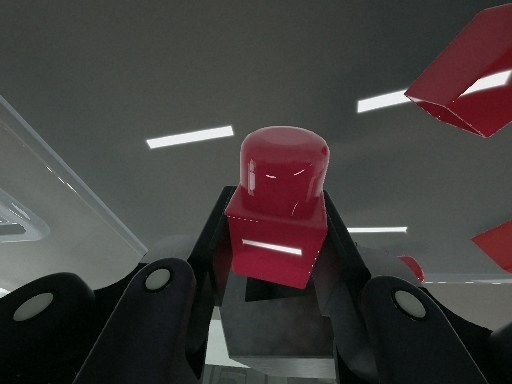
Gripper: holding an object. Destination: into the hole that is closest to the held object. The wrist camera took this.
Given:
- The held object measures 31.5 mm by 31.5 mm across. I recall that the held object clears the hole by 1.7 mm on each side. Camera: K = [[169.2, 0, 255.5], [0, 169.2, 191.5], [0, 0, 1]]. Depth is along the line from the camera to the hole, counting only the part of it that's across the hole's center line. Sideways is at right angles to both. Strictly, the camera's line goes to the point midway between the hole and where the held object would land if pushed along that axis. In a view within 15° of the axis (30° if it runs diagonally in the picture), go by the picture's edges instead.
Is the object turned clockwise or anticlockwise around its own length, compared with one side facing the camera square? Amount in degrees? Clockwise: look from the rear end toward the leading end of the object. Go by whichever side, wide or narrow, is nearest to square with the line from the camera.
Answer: 3° clockwise
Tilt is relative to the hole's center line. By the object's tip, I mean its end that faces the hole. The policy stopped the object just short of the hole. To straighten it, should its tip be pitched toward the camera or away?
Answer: Its tip should be pitched toward the camera.
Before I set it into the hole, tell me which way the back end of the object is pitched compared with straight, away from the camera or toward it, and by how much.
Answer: Toward the camera by 13°
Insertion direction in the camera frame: [0.41, 0.74, 0.53]
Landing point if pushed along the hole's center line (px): [286, 271]
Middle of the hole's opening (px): [273, 266]
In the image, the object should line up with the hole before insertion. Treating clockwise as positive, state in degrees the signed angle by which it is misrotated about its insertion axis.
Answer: +9°
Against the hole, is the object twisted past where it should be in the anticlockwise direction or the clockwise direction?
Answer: clockwise
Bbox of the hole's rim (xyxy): [244, 236, 308, 302]
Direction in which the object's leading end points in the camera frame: [0.00, 0.79, 0.62]
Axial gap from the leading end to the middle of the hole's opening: 22.3 mm
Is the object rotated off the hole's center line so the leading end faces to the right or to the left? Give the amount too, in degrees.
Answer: 21° left
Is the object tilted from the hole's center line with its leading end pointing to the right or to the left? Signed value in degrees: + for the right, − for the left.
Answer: -21
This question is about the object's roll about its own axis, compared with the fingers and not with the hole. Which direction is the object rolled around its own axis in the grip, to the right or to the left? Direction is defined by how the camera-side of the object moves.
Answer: Left
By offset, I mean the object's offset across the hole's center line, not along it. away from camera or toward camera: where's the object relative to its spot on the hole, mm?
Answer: toward camera, 7.2 mm
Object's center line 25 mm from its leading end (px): [276, 213]
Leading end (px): [272, 249]
